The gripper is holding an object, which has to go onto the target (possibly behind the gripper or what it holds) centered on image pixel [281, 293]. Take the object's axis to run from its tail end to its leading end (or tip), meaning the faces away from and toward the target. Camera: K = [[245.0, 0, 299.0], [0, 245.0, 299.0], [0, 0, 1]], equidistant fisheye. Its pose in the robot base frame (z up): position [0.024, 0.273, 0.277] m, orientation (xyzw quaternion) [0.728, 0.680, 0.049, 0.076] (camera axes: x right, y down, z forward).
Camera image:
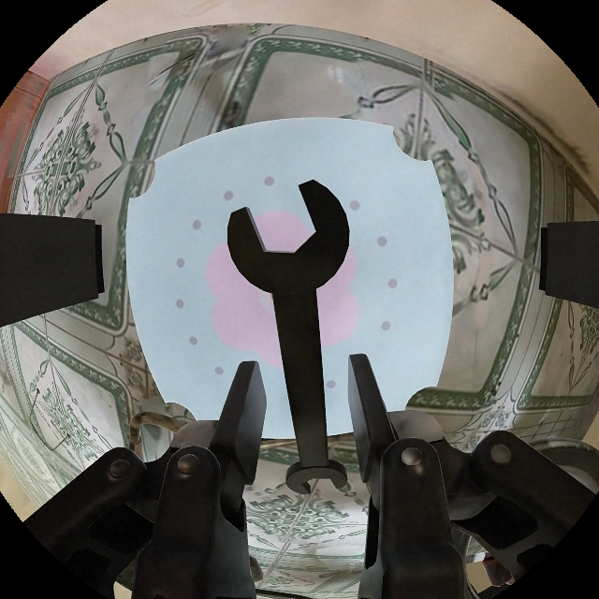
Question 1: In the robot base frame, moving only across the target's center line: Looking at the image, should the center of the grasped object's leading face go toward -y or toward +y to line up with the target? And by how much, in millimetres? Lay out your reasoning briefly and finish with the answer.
Move to the right ≈ -19.8 mm, along [0.25, 0.97, 0.00]
Move away from the viewer ≈ -25.3 mm, along [0.97, -0.25, 0.00]
y: -19.8 × 0.97 + -25.3 × -0.25 = -12.9 mm
So: 12.9 mm -y
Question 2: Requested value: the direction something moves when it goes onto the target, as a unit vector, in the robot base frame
[0.00, 0.00, -1.00]
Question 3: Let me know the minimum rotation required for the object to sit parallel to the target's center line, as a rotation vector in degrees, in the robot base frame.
[0, -7, 0]
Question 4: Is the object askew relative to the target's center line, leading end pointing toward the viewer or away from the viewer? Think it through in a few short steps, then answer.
If it were straight, the object would be seen about 32° from end-on
It's seen about 39° from end-on
Its tail end leans 39 - 32 = 7° away from the viewer, so its leading end points toward the viewer
So: Toward
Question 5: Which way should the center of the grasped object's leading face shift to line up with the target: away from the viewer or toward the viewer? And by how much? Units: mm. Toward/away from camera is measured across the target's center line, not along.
25.3 mm toward
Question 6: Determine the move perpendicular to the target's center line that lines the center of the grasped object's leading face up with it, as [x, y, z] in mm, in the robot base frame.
[-29.5, -12.7, 0.0]
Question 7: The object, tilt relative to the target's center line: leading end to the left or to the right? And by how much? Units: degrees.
1° left
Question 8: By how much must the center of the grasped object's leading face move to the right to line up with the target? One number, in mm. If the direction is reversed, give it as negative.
-19.8
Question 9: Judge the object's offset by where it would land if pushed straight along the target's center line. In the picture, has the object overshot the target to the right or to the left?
It has overshot to the right.
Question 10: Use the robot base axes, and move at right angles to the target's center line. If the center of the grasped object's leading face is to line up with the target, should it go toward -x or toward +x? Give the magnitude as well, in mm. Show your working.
Move to the right ≈ -19.8 mm, along [0.25, 0.97, 0.00]
Move away from the viewer ≈ -25.3 mm, along [0.97, -0.25, 0.00]
x: -19.8 × 0.25 + -25.3 × 0.97 = -29.5 mm
So: 29.5 mm -x
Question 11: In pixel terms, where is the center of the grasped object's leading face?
(308, 391)
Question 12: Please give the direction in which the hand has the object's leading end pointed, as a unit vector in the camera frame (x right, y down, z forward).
[0.03, -0.29, 0.96]
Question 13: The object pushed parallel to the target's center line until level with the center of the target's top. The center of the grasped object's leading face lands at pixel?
(308, 344)
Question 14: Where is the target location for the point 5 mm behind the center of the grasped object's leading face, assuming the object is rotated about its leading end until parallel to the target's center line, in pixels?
(308, 399)
